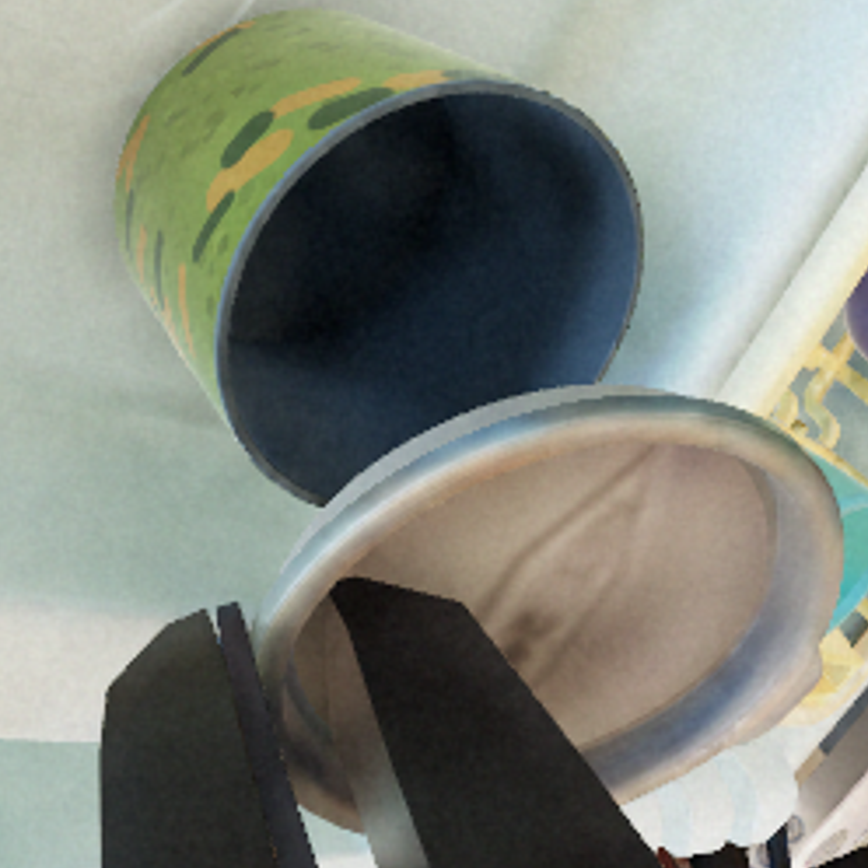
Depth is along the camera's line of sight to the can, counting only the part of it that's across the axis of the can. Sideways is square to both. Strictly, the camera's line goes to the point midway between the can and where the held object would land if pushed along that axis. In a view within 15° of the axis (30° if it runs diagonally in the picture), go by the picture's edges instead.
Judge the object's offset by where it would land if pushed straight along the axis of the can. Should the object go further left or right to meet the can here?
right
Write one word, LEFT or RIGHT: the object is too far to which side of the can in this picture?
LEFT
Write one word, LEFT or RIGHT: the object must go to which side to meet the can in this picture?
RIGHT
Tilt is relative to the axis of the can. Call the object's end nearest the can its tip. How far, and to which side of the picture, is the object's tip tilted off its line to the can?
12° to the right
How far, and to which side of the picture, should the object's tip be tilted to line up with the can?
12° to the left
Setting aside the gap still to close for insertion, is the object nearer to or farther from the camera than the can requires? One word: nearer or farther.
farther
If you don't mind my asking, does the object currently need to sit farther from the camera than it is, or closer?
closer
